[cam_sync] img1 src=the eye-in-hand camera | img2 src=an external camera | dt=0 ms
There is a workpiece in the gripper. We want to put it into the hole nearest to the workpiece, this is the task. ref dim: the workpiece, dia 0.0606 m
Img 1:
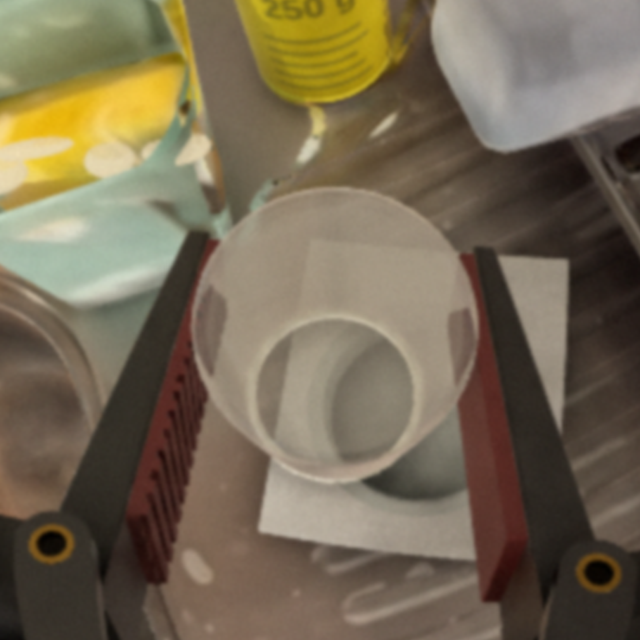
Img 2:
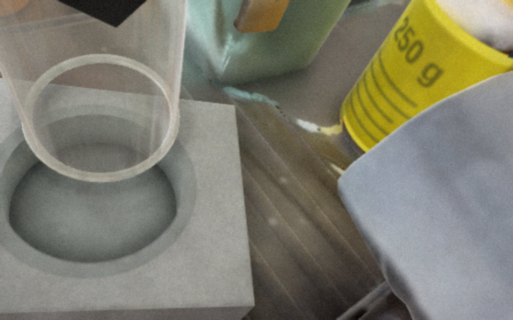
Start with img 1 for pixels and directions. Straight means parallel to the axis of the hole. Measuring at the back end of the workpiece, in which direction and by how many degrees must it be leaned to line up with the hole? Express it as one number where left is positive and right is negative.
+7°

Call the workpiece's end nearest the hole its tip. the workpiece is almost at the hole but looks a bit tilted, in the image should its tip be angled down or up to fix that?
its tip should be angled down.

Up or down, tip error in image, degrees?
Up 5°

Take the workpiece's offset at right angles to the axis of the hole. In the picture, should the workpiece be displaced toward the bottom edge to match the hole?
Yes

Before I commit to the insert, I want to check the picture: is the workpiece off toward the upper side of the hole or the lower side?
It's off toward the upper side in the picture.

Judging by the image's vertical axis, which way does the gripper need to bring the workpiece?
Down

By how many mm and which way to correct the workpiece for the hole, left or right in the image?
28.1 mm right
